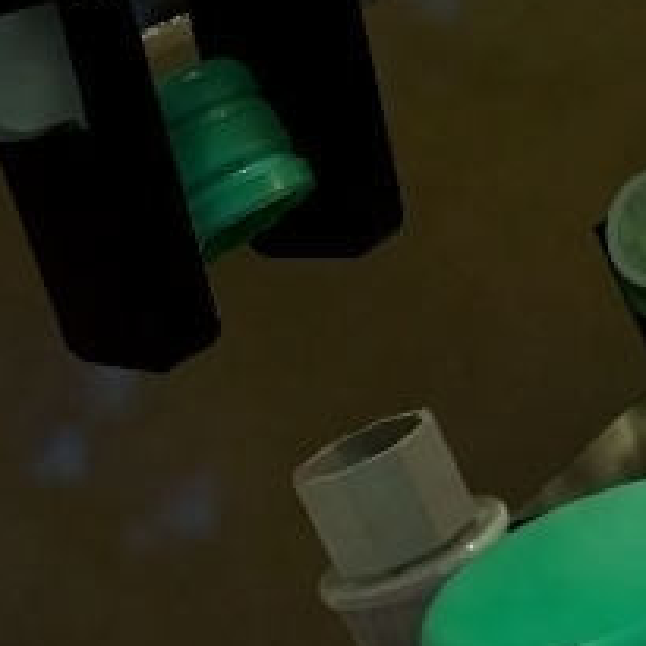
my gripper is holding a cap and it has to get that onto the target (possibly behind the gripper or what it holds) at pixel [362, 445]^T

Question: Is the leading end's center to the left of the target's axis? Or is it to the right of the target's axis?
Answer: Left

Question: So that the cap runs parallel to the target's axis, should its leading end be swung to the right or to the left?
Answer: Left

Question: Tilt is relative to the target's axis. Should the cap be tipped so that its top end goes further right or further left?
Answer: right

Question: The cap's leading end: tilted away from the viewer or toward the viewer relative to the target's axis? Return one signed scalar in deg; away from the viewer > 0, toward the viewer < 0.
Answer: -8.1

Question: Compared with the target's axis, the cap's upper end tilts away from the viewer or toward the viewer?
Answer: Away

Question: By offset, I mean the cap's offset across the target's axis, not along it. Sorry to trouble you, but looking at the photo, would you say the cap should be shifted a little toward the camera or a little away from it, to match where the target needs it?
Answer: away

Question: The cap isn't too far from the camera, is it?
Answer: No, it isn't.

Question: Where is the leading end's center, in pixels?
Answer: [223, 242]

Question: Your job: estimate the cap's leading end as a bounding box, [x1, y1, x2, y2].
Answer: [128, 181, 317, 301]

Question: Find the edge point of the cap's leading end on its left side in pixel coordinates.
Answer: [129, 301]

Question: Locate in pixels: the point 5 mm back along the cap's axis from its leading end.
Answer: [200, 204]

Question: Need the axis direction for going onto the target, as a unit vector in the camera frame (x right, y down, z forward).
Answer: [0.44, 0.87, 0.23]

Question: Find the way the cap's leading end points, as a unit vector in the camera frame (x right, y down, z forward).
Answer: [0.52, 0.85, 0.09]

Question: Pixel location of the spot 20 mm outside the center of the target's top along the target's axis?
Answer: [291, 301]

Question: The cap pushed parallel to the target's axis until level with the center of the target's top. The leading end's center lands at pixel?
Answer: [336, 471]
